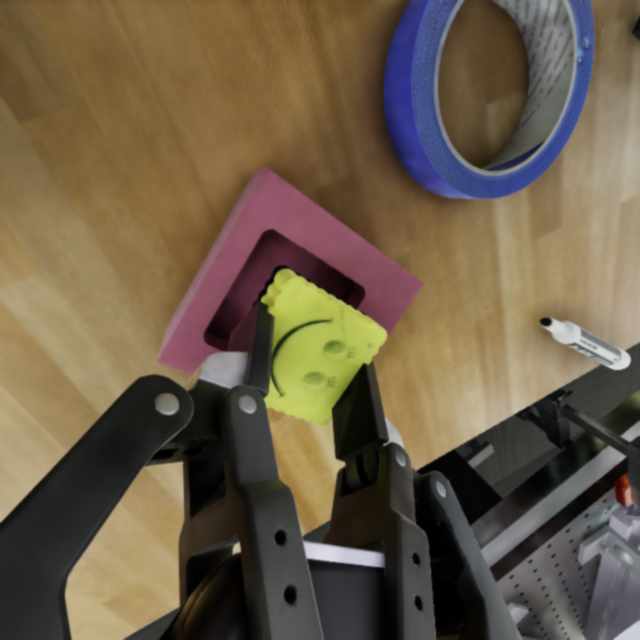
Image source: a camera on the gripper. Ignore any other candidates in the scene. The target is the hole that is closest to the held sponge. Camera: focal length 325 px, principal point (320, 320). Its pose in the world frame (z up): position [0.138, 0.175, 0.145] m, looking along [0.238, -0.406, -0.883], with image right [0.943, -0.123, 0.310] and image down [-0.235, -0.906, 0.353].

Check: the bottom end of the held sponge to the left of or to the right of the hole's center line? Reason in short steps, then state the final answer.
Leading end at (296, 338), hole at (289, 314)
Gap along the axis ≈ 4.5 mm
Pushed straight in, it lands at (294, 334)
Its miss has a component of 4.4 px right
Scale that way ≈ 2.17 px/mm
Offset = 4.4 / 2.17 = 2.0 mm
So: Right

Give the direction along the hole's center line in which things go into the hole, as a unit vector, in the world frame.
[0.00, 0.00, -1.00]

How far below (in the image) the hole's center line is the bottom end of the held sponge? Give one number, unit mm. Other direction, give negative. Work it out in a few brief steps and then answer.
Leading end at (296, 338), hole at (289, 314)
Gap along the axis ≈ 4.5 mm
Pushed straight in, it lands at (294, 334)
Its miss has a component of 20.2 px toward the bottom of the picture
Scale that way ≈ 2.04 px/mm
Offset = 20.2 / 2.04 = 9.9 mm
So: +9.9

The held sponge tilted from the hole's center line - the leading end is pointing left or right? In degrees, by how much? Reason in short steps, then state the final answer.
Leading end at (296, 338)
20 mm back along its center line: (309, 358)
If it were straight, that would be at (309, 358)
The difference has a component of 0.3 px right
At about 2.48 px/mm, that's 0.3 / 2.48 = 0.1 mm
Its tail end leans asin(0.1 / 20) = 0° that way
So: 0°

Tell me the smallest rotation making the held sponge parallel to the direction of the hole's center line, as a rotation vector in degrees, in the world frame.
[-1, 0, 0]

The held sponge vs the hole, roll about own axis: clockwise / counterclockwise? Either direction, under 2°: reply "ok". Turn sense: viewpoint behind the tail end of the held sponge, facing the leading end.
ok

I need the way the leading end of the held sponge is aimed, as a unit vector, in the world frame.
[0.00, 0.01, -1.00]
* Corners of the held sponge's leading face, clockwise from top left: (278, 260), (368, 315), (311, 400), (216, 363)
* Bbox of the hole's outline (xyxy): [198, 224, 369, 386]
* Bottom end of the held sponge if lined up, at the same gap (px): (291, 318)
